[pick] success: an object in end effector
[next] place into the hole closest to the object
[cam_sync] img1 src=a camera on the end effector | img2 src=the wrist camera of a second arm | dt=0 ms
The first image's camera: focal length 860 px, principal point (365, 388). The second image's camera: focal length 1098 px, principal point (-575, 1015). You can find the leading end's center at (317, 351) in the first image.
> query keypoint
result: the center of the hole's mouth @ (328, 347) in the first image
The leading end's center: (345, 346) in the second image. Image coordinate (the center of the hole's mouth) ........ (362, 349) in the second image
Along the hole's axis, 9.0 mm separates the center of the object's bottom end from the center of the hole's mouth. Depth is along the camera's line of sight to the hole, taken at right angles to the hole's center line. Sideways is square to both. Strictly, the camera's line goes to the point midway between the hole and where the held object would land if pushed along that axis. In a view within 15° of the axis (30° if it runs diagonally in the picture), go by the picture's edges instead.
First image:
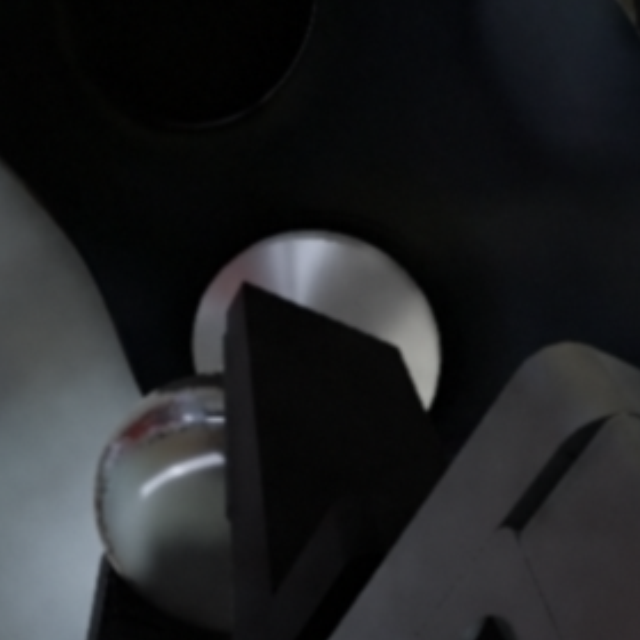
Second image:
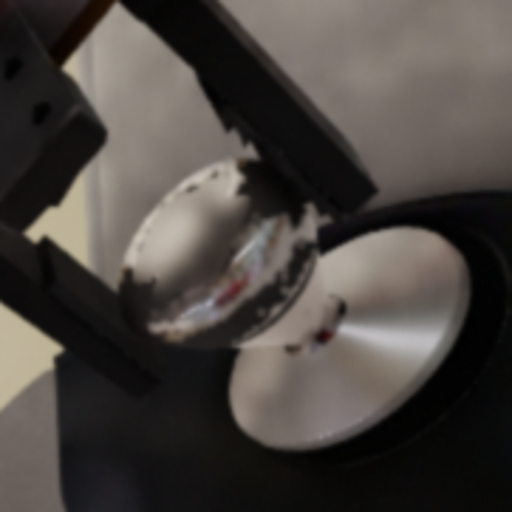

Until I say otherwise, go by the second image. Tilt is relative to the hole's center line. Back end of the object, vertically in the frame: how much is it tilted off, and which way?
9°, up
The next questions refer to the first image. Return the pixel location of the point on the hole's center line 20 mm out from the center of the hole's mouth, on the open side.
(303, 361)
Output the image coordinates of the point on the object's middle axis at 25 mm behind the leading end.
(295, 390)
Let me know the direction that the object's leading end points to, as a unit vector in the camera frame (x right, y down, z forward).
[0.14, -0.37, 0.92]
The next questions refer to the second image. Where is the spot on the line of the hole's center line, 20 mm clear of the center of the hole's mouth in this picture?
(327, 340)
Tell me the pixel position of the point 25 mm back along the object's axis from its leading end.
(301, 317)
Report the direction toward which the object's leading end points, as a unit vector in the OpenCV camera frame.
[0.89, 0.06, 0.45]
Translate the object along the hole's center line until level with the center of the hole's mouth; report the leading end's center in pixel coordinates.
(361, 350)
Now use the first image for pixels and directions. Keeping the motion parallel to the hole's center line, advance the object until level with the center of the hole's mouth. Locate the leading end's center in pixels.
(328, 345)
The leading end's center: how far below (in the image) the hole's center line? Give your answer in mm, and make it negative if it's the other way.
0
